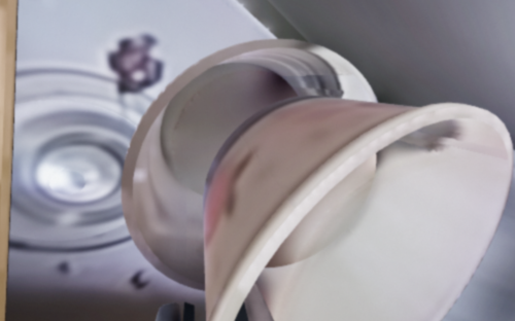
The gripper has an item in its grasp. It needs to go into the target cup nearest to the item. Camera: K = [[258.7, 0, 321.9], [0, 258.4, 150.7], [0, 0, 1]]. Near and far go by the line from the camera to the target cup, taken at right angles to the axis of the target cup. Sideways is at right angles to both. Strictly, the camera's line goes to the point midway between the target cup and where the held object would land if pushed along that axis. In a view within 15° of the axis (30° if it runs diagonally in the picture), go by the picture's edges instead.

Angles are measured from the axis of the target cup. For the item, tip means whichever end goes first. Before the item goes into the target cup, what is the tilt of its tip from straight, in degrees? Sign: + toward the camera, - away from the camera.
+2°
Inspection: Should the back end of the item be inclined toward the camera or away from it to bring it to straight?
The back end should be inclined 2° toward the camera.
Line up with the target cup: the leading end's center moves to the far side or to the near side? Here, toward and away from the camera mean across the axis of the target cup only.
Near side
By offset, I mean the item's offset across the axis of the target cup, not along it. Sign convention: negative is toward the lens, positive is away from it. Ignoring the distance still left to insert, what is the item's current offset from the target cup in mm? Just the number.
6.0
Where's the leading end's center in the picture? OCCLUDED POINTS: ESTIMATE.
(301, 186)
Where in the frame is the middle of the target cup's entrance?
(287, 182)
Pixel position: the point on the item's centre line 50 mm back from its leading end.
(368, 254)
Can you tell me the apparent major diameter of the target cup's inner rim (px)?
268 px
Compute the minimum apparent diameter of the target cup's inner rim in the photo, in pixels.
216 px
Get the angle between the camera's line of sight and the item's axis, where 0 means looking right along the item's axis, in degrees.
42°
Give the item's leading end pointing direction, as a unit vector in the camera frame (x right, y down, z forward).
[-0.53, -0.37, 0.76]
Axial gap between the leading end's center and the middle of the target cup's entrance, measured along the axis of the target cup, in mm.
2.8 mm
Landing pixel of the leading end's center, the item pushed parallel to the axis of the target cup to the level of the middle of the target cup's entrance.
(299, 184)
